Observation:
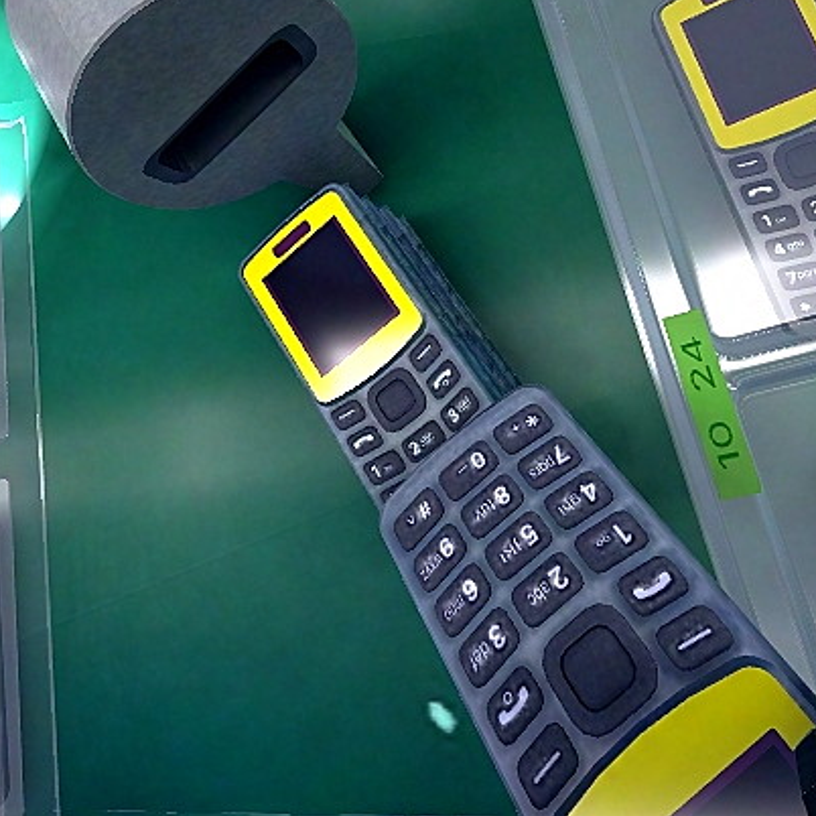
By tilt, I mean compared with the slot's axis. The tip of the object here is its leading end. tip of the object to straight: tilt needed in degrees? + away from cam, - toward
-25°
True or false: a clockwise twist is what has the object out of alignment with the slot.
True
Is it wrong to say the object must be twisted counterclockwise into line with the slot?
No
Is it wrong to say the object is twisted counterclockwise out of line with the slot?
Yes
